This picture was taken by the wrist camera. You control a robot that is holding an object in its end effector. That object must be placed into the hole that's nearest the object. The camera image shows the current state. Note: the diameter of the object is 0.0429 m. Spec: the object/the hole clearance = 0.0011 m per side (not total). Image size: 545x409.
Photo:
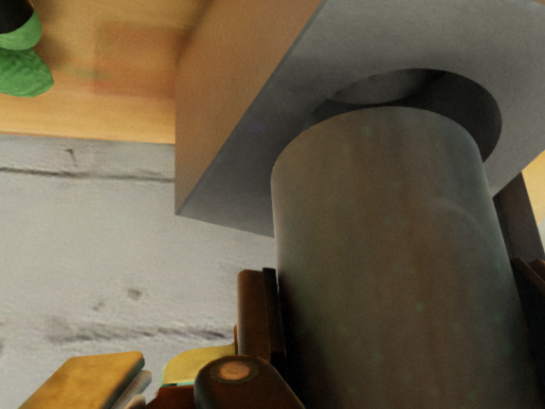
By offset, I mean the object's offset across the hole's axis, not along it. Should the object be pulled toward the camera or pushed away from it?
pushed

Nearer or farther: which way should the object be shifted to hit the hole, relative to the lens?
Farther

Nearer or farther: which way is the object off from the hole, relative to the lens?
Nearer

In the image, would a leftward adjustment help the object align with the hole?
No

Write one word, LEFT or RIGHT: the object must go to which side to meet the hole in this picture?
RIGHT
